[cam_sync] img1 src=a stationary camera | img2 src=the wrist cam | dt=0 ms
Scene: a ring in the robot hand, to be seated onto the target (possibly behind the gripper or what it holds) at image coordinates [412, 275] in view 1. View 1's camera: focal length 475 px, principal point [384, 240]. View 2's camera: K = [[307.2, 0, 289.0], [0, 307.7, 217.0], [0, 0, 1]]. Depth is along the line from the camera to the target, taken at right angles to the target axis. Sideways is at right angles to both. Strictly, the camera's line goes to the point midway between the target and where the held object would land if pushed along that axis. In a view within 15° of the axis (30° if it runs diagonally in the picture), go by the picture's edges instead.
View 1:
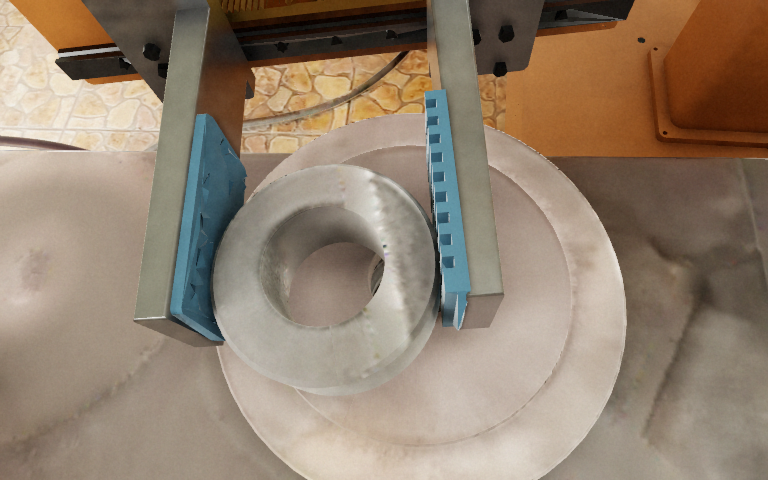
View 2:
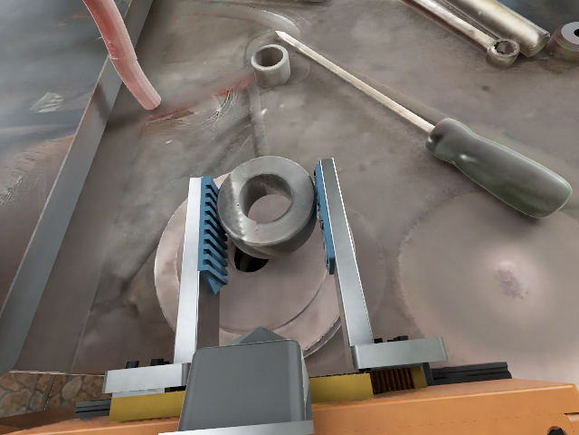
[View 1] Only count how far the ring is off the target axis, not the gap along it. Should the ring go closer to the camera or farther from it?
Farther
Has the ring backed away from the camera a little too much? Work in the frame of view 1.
No
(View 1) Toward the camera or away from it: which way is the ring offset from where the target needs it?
Toward
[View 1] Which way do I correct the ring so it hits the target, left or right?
right
